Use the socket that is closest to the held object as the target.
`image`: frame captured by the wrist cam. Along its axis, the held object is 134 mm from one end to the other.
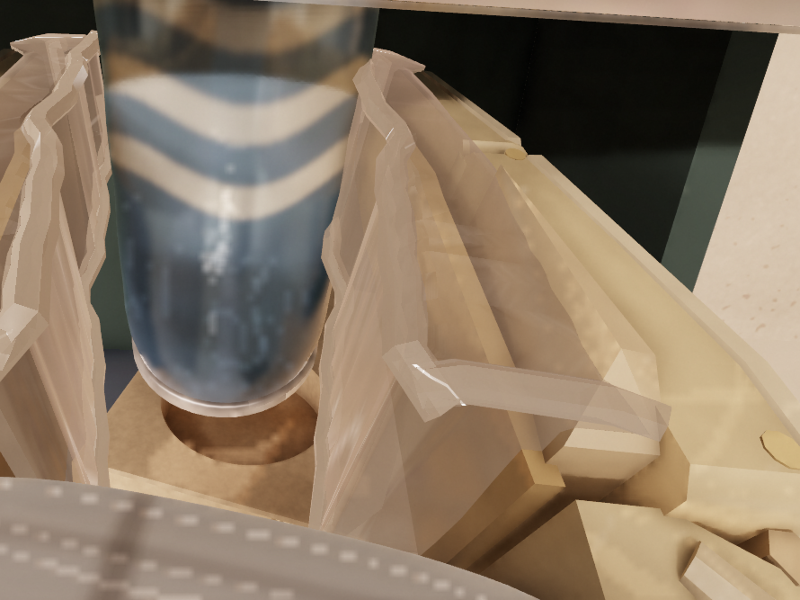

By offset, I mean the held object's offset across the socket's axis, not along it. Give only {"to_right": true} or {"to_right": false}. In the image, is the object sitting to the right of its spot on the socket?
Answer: {"to_right": false}

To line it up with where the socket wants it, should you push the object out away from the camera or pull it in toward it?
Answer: Push out

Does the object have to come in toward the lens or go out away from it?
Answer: out

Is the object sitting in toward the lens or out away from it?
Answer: in

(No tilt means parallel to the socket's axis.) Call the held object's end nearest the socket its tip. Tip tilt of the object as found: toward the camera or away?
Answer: As found, the tip is tilted 14° away from the camera.

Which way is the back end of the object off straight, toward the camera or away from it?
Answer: Toward the camera, by 14°.

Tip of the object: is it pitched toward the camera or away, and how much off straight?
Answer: Away, 14°
